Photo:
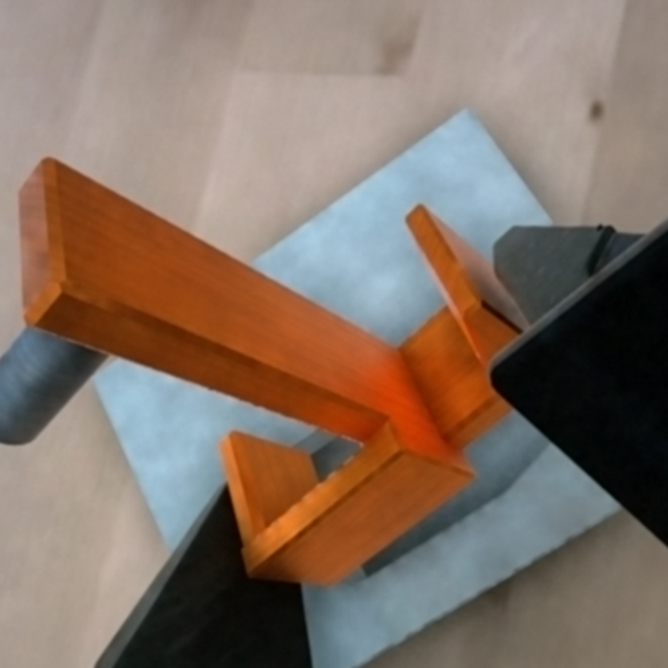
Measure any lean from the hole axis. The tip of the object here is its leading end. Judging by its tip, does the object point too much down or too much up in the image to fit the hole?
down
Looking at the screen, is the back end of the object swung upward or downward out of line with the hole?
upward
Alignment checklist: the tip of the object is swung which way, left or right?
right
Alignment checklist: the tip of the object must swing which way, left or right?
left
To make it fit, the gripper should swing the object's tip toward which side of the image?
Left
